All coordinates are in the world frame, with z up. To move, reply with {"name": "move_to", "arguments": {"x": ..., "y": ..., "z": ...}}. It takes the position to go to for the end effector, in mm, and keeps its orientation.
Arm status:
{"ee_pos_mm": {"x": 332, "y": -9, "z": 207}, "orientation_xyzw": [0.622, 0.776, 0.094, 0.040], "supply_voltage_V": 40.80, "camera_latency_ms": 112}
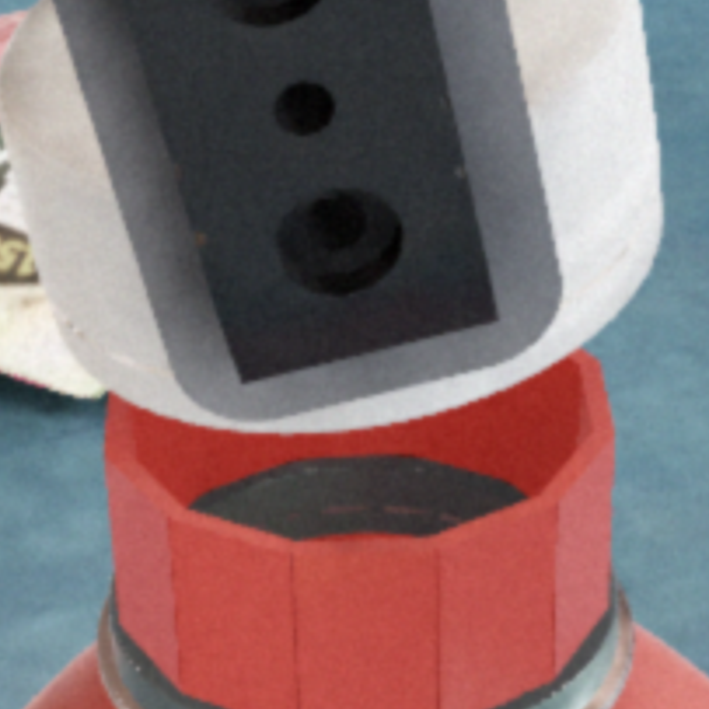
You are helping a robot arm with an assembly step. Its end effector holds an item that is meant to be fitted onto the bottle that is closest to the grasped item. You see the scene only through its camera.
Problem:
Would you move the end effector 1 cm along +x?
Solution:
{"name": "move_to", "arguments": {"x": 342, "y": -9, "z": 207}}
